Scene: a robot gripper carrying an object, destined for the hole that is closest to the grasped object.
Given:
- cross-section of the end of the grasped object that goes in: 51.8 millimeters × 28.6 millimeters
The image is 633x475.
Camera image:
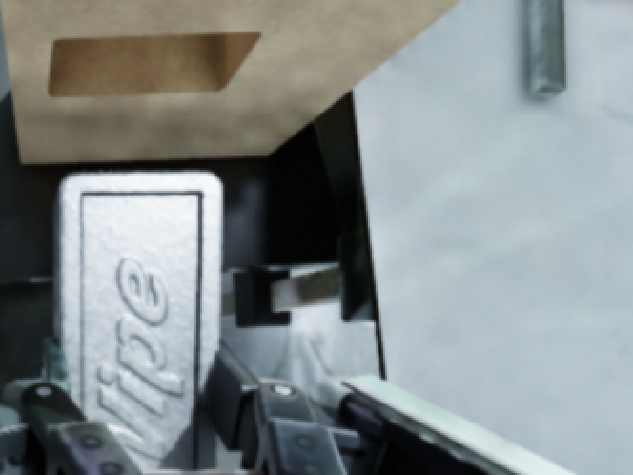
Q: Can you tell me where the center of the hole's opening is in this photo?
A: (145, 68)
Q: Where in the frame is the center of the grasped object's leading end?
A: (132, 179)
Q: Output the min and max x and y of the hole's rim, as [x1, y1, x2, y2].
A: [47, 31, 266, 97]
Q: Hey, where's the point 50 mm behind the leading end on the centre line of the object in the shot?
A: (131, 331)
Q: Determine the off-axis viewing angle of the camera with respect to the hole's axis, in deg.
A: 63°
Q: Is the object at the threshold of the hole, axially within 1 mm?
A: No
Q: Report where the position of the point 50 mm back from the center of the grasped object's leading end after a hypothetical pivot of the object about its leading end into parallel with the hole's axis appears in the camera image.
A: (136, 331)
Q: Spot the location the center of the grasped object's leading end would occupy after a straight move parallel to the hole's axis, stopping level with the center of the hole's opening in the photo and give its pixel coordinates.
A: (130, 115)
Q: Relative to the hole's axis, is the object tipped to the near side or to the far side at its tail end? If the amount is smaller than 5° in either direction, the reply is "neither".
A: neither
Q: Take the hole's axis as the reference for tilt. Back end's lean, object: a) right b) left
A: b
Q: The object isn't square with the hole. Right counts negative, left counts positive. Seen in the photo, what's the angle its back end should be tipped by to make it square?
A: -2°
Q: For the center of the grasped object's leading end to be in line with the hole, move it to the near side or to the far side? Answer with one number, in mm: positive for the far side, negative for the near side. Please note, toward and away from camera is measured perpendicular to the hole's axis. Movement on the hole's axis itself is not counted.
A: -28
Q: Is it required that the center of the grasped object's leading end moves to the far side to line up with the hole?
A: No
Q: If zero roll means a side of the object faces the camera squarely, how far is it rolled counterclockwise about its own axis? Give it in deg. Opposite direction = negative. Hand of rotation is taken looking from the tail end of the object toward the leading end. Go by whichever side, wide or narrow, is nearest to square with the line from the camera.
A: -10
